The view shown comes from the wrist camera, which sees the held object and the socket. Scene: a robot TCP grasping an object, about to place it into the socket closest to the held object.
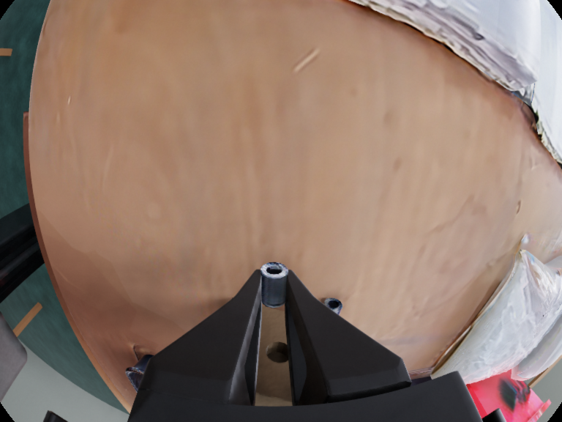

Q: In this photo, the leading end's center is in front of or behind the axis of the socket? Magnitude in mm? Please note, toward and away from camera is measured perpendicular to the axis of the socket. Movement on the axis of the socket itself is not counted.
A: behind, 8.2 mm

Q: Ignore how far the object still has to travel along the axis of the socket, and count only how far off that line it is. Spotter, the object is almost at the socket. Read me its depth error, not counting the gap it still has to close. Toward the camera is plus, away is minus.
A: -8.2 mm

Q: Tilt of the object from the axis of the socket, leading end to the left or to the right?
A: right

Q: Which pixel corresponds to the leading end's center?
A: (273, 299)

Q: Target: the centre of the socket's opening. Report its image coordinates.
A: (279, 352)

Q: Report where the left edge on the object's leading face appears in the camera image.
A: (260, 297)

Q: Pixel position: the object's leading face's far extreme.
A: (275, 291)

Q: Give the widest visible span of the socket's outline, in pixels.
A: 27 px

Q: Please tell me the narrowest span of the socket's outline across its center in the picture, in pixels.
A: 21 px

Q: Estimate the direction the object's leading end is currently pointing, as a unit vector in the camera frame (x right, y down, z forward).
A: [-0.03, 0.93, 0.36]

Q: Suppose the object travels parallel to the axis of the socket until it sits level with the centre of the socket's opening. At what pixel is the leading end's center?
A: (266, 337)

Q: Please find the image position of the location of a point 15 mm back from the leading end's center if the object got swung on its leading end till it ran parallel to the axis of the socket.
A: (277, 276)
